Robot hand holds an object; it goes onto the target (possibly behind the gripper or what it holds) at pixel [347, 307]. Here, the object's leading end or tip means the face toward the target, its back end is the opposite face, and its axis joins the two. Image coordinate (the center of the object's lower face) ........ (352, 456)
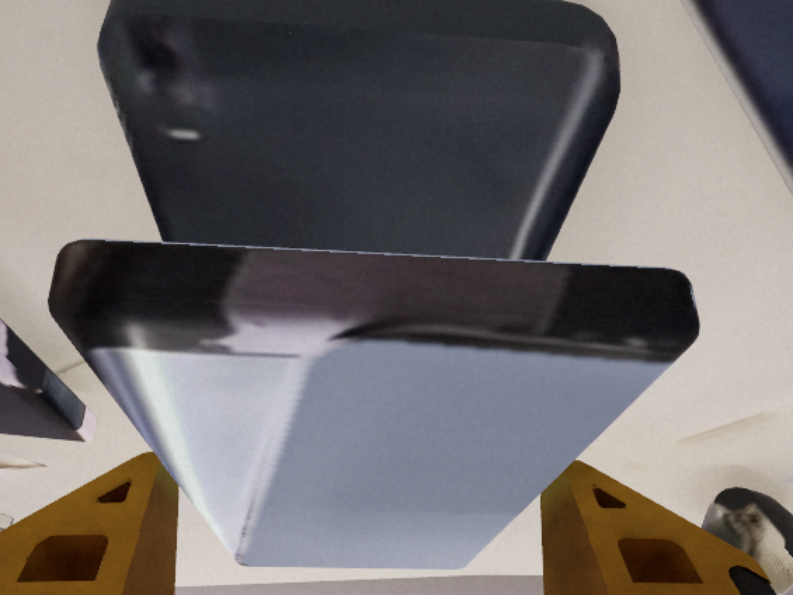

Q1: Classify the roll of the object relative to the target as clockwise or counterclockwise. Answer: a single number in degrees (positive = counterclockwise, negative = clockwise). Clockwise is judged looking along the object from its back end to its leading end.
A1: -2
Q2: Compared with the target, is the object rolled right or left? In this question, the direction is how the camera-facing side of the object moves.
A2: Right
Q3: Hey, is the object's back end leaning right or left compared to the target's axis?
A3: Right
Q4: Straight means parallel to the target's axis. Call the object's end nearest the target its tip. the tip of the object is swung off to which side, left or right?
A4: left
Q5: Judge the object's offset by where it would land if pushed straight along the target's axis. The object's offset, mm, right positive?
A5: 4.8 mm
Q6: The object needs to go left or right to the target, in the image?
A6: Left
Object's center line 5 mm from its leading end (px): (352, 481)
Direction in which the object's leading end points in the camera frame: [-0.01, -0.92, 0.40]
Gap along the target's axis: 32.2 mm
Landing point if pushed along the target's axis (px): (370, 310)
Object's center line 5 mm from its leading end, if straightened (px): (349, 481)
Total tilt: 6°
